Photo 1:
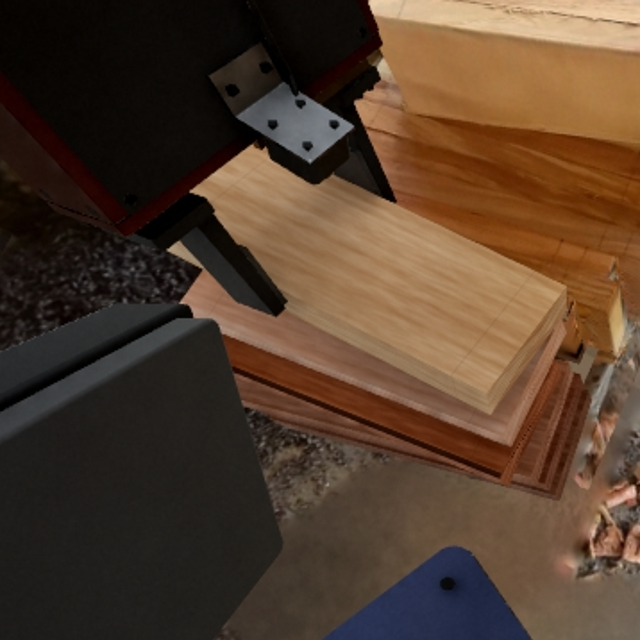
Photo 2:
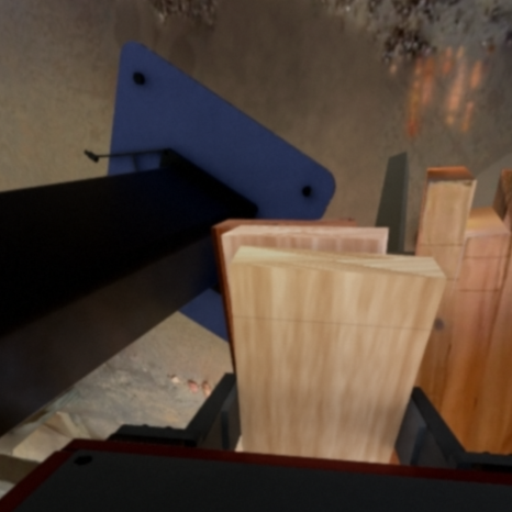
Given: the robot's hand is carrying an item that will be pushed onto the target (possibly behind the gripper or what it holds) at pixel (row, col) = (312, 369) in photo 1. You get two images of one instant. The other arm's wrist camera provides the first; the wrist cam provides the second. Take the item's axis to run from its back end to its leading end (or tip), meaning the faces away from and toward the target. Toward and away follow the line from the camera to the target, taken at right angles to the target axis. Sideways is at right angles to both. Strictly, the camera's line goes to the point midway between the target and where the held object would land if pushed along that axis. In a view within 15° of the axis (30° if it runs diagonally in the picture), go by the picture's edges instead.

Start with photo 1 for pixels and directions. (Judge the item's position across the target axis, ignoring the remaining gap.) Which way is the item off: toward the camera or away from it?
Away from the camera, 5.1 mm.
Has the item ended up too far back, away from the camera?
Yes
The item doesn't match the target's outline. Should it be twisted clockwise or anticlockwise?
anticlockwise
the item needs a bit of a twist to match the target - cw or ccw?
ccw
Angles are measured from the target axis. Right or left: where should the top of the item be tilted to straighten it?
left
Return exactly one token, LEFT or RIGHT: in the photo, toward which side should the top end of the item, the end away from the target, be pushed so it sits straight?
LEFT
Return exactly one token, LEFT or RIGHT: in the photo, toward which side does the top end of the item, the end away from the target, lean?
RIGHT
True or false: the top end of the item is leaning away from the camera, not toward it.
True
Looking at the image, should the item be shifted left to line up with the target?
Yes
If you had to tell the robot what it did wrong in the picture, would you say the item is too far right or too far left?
I'd say it's too far right.
